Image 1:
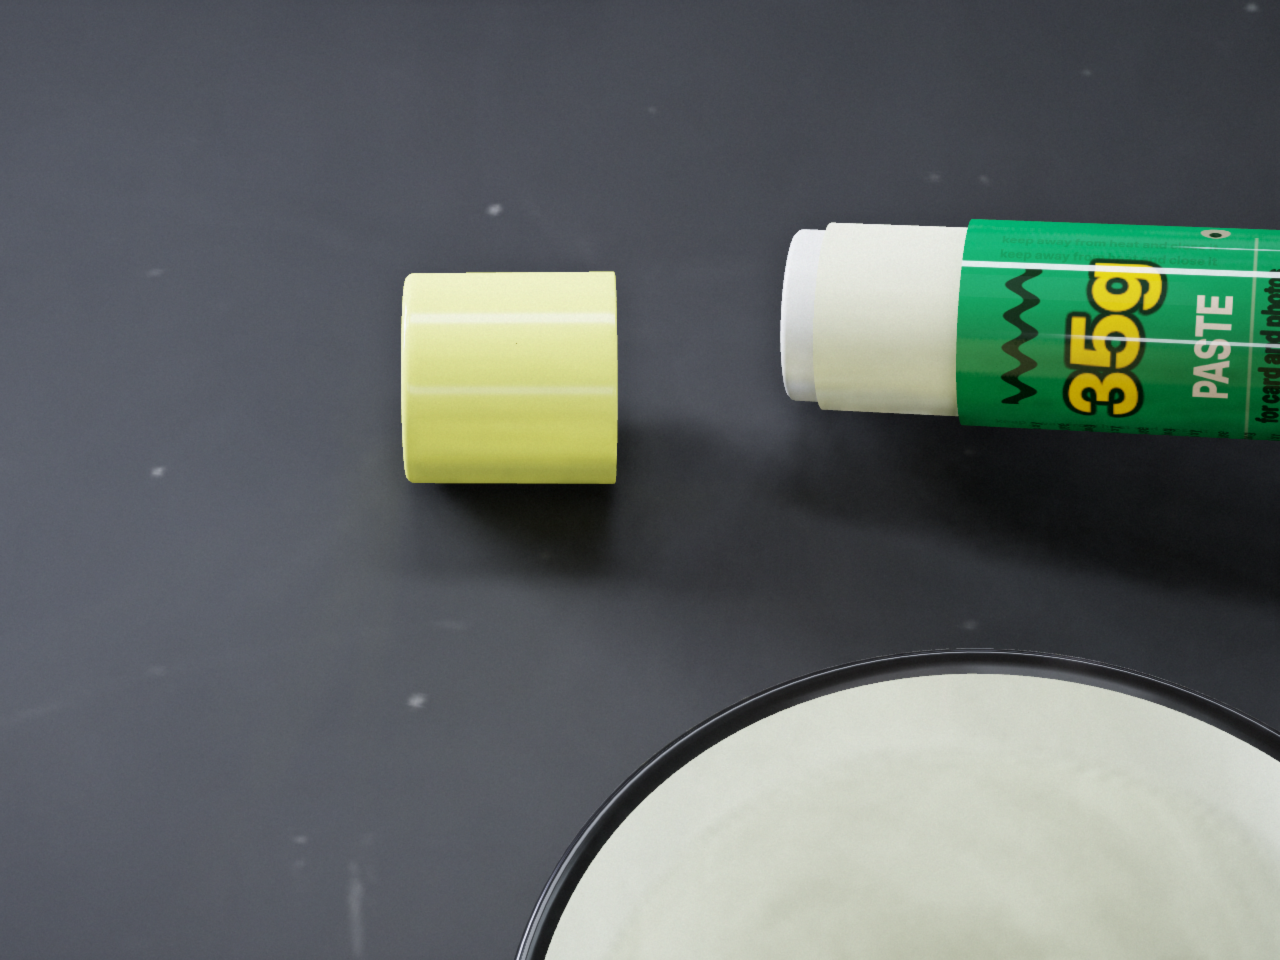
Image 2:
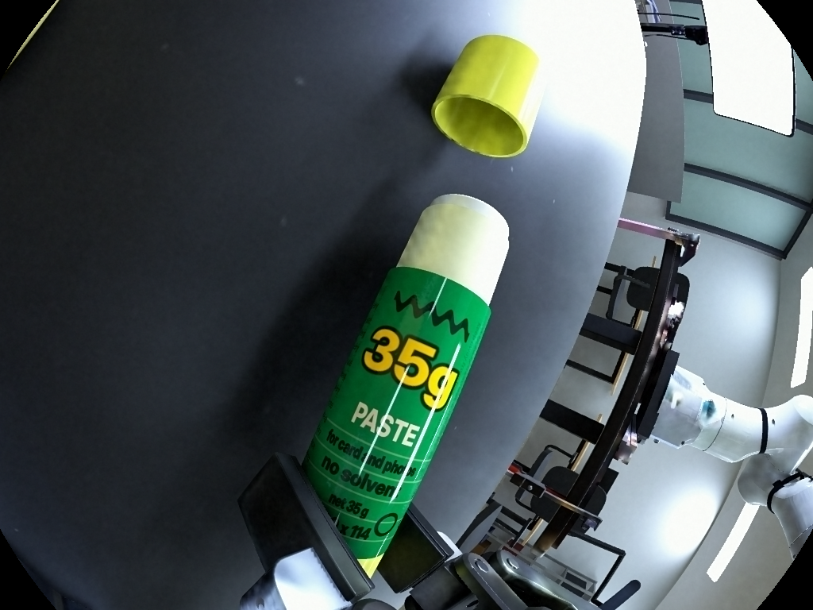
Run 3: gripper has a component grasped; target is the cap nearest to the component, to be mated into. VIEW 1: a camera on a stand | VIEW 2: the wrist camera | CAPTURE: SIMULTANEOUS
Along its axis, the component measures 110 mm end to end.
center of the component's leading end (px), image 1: (793,314)
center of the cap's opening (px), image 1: (614,377)
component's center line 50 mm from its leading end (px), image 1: (1142,329)
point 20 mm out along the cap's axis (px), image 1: (755,377)
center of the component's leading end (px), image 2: (469,220)
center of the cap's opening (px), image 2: (478,128)
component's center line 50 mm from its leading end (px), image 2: (401,381)
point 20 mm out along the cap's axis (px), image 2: (455,182)
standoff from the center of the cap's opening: 26.1 mm
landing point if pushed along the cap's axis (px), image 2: (497,150)
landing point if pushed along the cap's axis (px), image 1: (613,315)

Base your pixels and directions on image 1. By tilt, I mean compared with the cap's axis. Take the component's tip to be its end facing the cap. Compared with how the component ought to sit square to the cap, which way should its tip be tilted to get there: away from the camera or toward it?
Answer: Toward it

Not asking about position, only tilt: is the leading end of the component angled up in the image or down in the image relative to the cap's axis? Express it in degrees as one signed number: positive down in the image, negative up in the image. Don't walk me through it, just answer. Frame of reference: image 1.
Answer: -3

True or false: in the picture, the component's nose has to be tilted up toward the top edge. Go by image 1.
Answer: False

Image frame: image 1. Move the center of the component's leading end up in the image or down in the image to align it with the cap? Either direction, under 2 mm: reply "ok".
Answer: down

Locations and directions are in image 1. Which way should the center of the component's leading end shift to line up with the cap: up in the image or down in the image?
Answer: down

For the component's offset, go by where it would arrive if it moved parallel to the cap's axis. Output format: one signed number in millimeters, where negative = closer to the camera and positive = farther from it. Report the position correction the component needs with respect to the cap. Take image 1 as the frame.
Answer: -6.7

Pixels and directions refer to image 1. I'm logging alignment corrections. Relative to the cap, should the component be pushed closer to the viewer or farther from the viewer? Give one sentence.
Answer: It should be pushed closer to the viewer.
